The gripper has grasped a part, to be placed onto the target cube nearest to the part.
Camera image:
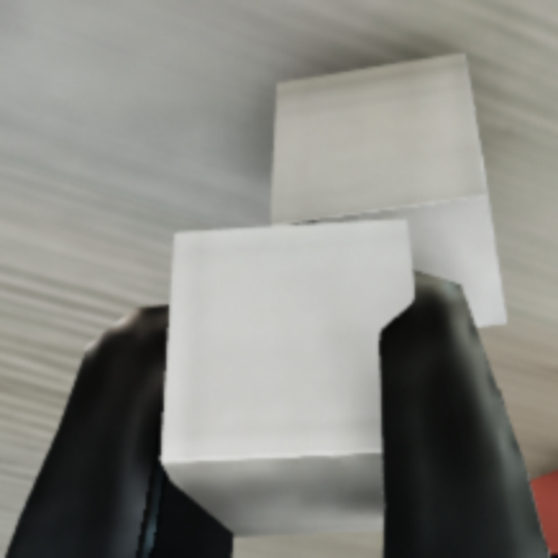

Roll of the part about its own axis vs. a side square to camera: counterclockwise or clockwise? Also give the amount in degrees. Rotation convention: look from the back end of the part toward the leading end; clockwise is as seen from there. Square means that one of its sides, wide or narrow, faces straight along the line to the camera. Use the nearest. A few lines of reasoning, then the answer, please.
Across its leading end, its midline runs from (192, 286) to (407, 274)
Square to the camera, that would run from (191, 282) to (407, 277)
So it's rolled about 4° counterclockwise
Final answer: counterclockwise, 4°

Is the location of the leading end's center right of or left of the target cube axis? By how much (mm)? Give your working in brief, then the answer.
Leading end at (299, 280), target cube at (394, 278)
Gap along the axis ≈ 4.5 mm
Pushed straight on, it lands at (300, 253)
Its miss has a component of 93.4 px left
Scale that way ≈ 7.33 px/mm
Offset = 93.4 / 7.33 = 12.7 mm
Final answer: left, 12.7 mm

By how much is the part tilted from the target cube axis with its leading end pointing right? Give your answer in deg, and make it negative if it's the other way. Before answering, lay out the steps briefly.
Leading end at (299, 280)
20 mm back along its center line: (302, 428)
If it were straight, that would be at (296, 416)
The difference has a component of 5.1 px right
At about 8.38 px/mm, that's 5.1 / 8.38 = 0.6 mm
Its back end leans asin(0.6 / 20) = 2° that way, so its leading end points left
Final answer: -2

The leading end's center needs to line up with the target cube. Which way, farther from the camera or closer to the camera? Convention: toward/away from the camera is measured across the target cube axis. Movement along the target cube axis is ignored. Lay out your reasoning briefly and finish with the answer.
Leading end at (299, 280), target cube at (394, 278)
Gap along the axis ≈ 4.5 mm
Pushed straight on, it lands at (300, 253)
Its miss has a component of 26.3 px closer to the camera
Scale that way ≈ 4.57 px/mm
Offset = 26.3 / 4.57 = 5.8 mm
Final answer: farther

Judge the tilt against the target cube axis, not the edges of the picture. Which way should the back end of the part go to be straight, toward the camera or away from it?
Toward the camera, by 9°.

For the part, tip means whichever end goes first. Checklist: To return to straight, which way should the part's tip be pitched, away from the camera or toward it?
The tip should be pitched 9° away from the camera.

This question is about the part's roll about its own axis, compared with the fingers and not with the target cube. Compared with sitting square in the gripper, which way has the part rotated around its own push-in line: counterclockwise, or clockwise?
It has rotated clockwise, by 12 degrees.

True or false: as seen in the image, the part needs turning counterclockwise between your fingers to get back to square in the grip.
True

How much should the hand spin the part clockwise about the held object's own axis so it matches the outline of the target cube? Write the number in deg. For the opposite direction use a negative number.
-8

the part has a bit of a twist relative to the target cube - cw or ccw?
cw
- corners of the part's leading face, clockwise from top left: (173, 230), (407, 216), (407, 322), (208, 333)
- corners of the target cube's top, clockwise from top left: (267, 225), (487, 195), (508, 325), (315, 347)
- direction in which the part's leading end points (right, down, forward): [-0.02, -0.80, 0.60]
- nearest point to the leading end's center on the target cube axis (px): (395, 305)
